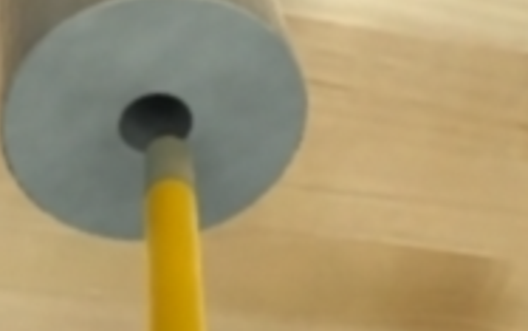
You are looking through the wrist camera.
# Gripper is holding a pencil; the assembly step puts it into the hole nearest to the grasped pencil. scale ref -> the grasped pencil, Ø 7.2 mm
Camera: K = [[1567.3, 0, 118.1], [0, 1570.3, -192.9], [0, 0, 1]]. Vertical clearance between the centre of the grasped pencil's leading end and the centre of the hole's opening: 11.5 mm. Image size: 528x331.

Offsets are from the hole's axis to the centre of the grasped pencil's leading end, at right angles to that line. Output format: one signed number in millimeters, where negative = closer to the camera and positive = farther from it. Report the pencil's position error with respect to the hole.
-3.7
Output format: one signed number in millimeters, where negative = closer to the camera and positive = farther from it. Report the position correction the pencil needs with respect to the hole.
3.7
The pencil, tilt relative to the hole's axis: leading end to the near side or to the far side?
Far side
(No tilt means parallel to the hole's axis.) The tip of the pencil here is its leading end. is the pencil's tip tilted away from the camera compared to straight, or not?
yes
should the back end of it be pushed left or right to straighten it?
right
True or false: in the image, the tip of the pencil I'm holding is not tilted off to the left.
True
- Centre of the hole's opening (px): (155, 123)
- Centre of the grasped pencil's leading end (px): (168, 151)
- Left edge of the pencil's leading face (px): (148, 154)
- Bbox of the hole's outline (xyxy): [118, 93, 192, 153]
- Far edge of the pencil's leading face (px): (171, 169)
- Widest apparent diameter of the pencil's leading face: 41 px
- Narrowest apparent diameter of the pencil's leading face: 37 px
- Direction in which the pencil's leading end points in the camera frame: [0.01, -0.27, 0.96]
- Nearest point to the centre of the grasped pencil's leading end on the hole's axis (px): (164, 171)
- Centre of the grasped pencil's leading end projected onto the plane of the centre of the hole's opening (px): (158, 104)
